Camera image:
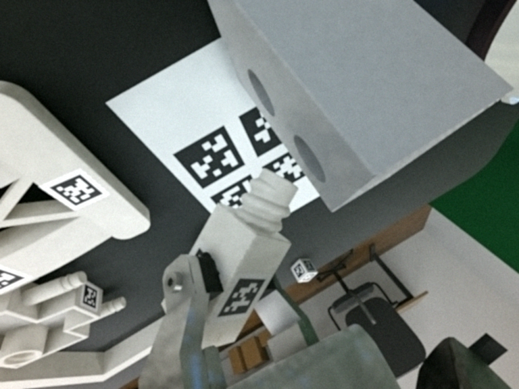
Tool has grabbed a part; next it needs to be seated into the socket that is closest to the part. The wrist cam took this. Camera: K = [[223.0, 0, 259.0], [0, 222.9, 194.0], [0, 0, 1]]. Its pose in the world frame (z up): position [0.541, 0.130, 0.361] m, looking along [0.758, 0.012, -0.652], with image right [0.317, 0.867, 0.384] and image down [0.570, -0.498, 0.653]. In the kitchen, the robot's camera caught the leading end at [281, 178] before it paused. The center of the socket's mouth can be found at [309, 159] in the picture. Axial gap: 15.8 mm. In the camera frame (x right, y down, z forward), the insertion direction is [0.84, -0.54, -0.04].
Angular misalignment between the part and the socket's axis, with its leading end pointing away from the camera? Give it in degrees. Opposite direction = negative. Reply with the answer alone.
0

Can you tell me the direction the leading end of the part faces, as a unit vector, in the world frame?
[-0.38, 0.86, -0.34]

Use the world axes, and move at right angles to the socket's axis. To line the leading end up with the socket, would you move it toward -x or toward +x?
-x

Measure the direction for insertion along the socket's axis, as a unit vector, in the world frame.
[-0.07, 1.00, 0.00]

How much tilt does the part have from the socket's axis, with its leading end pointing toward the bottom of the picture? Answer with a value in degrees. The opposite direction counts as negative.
-28

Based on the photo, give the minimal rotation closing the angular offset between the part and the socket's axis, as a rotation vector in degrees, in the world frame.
[20, 1, -19]

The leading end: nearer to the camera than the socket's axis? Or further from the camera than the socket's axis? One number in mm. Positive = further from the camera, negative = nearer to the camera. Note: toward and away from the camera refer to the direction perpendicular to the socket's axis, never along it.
1.7

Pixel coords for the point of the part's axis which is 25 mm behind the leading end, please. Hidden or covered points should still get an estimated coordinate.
[255, 222]

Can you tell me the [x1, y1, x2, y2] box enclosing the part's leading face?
[263, 167, 299, 188]

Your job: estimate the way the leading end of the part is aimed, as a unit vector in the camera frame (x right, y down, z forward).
[0.49, -0.87, -0.05]

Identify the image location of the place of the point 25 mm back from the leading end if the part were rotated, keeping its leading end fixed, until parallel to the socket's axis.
[238, 205]

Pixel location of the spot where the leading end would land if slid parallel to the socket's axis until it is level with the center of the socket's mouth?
[308, 160]

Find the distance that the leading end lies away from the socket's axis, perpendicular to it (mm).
1.7
